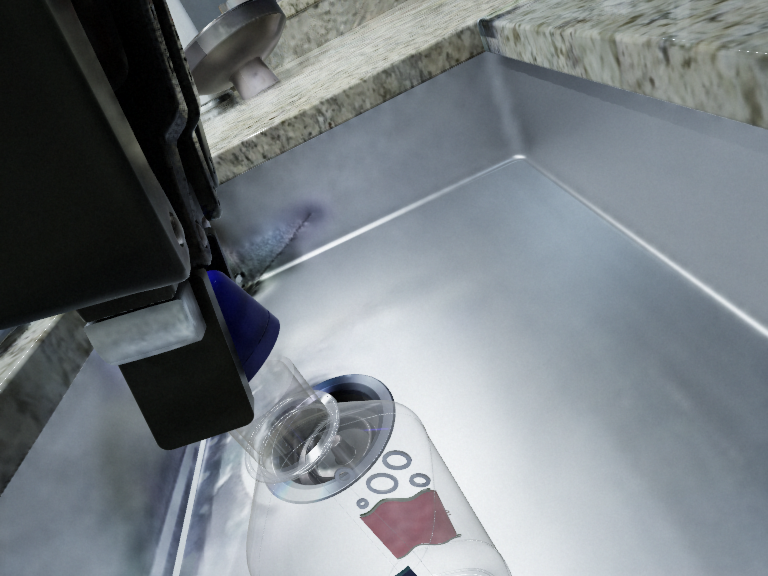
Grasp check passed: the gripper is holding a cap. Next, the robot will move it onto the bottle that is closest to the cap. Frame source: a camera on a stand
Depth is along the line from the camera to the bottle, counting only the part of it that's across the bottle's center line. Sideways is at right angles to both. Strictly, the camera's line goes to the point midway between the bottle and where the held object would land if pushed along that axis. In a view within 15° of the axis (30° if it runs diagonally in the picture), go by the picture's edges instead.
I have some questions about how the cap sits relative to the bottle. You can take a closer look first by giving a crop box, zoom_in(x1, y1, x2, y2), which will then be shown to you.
zoom_in(150, 310, 390, 550)
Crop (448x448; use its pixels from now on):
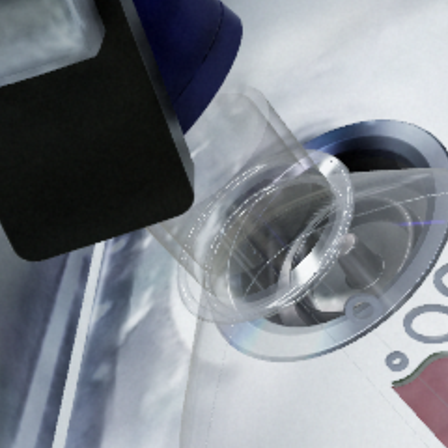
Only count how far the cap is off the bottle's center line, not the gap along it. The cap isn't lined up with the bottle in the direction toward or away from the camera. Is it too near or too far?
Too near
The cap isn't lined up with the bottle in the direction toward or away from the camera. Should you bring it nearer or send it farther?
Farther
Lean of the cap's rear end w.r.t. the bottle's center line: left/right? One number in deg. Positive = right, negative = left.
-11
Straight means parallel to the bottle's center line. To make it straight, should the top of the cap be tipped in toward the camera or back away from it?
It should be tipped 10 degrees in toward the camera.
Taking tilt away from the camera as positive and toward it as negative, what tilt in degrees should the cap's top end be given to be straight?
-10°
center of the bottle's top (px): (194, 146)
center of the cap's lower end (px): (163, 99)
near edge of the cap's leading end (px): (187, 133)
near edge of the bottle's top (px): (225, 184)
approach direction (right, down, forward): [0.41, 0.75, 0.52]
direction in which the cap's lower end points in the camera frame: [0.62, 0.65, 0.43]
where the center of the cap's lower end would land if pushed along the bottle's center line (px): (204, 147)
